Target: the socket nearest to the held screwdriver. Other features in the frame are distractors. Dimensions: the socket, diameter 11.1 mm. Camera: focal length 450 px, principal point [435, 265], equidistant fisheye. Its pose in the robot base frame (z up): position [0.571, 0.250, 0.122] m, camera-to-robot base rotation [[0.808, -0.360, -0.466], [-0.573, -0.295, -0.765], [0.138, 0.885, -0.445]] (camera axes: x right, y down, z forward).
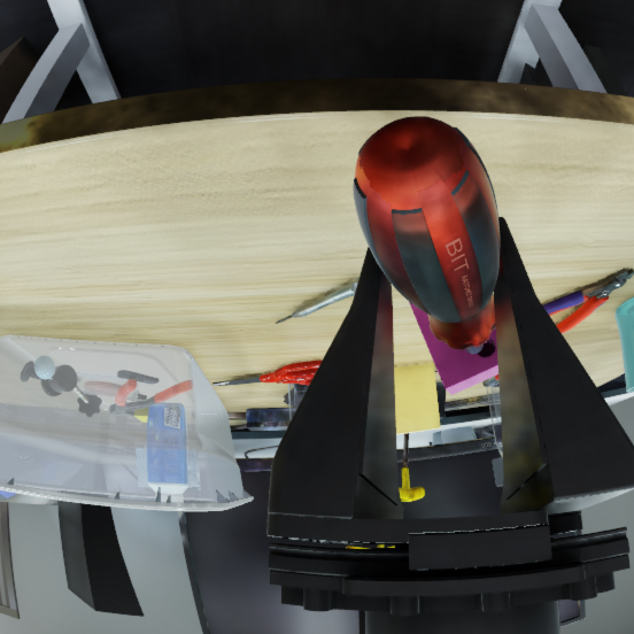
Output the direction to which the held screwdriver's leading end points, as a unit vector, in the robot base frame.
[-0.44, -0.90, -0.04]

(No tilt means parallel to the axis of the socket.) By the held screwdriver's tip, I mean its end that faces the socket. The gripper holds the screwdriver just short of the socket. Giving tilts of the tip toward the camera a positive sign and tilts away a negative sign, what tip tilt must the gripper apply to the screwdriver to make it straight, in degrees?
+2.6°

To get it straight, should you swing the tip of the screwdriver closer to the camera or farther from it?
closer

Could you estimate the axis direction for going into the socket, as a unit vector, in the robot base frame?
[-0.41, -0.91, 0.00]

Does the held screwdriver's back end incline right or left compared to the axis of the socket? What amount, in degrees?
1.3° right

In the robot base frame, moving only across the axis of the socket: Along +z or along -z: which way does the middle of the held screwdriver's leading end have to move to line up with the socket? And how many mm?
1.3 mm -z

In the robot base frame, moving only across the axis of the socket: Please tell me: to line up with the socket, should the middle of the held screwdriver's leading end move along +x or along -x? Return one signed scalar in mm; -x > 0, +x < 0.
-4.6

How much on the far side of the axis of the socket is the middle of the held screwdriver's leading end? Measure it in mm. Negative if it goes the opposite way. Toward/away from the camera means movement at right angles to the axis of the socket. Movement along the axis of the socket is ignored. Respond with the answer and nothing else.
-0.3

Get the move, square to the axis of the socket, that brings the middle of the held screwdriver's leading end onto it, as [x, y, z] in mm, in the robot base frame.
[4.6, -2.1, -1.3]

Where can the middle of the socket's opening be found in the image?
[485, 347]

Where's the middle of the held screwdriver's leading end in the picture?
[473, 344]

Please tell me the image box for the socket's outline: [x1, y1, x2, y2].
[474, 337, 495, 357]

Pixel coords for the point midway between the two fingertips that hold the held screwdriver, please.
[444, 232]

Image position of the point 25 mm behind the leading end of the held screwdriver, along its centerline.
[469, 332]

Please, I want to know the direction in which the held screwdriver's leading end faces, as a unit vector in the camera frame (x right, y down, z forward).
[0.15, 0.39, 0.91]

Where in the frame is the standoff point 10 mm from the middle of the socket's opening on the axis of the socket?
[483, 342]

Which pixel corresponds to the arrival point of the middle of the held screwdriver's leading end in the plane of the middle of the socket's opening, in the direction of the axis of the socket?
[476, 351]

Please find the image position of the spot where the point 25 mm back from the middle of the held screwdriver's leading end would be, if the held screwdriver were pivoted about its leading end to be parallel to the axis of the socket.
[467, 330]
